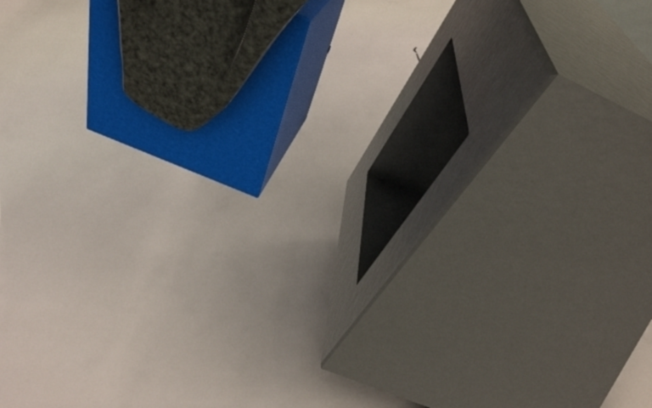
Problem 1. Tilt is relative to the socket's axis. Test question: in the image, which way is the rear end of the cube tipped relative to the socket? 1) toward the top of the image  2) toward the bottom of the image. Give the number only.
2
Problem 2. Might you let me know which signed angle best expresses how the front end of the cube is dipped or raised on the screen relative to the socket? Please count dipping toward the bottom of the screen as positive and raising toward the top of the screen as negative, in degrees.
-2.3°
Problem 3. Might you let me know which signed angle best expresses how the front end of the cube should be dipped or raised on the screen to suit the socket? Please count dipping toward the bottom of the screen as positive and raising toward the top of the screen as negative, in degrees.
+2.3°
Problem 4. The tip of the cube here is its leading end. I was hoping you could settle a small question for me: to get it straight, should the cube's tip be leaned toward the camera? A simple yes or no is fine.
No
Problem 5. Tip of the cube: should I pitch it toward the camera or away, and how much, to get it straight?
Away, 9.8°
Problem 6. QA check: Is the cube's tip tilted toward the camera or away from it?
The tip is tilted 9.8° toward the camera.
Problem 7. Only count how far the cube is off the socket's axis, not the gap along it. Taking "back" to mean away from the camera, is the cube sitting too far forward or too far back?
too far back
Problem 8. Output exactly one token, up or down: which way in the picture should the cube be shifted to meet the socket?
down
